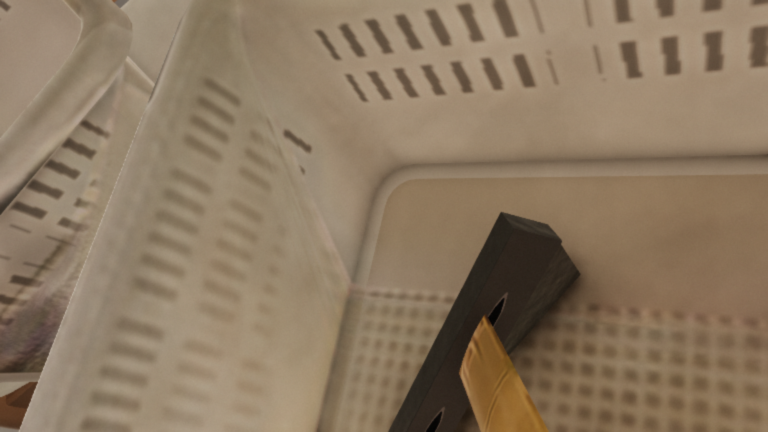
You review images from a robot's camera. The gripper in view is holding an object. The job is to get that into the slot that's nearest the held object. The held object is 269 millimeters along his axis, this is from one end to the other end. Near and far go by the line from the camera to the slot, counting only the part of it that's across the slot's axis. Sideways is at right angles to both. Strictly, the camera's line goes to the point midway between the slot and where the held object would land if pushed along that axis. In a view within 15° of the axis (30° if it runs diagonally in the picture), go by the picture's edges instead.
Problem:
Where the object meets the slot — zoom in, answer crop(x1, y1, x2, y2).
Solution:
crop(380, 212, 600, 432)
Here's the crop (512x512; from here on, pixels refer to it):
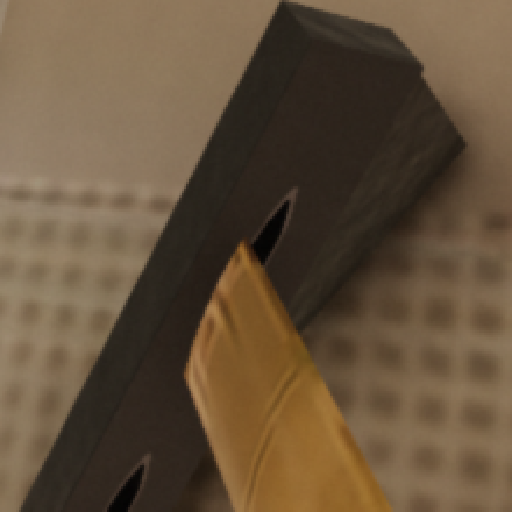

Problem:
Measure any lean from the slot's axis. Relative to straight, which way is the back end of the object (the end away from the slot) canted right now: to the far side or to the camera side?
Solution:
Camera side

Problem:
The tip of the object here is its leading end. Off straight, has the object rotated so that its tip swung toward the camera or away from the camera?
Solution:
Away from the camera

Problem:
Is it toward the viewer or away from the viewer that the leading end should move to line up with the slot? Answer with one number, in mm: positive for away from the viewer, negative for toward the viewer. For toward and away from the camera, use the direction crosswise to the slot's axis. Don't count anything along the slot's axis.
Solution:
15

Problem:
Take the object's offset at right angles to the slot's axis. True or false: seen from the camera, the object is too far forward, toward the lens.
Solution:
True

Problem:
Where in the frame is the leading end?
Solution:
[214, 307]

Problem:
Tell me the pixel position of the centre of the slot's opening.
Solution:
[254, 261]

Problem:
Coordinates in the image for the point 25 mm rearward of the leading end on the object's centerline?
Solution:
[245, 376]

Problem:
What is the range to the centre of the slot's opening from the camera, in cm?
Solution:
32.3 cm

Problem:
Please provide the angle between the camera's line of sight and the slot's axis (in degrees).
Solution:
44.9°

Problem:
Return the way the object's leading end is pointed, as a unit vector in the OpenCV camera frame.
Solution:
[-0.09, -0.31, 0.95]

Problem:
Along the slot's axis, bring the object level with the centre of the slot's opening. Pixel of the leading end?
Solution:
[180, 240]

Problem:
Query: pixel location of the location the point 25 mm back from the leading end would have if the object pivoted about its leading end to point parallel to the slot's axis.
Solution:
[259, 396]
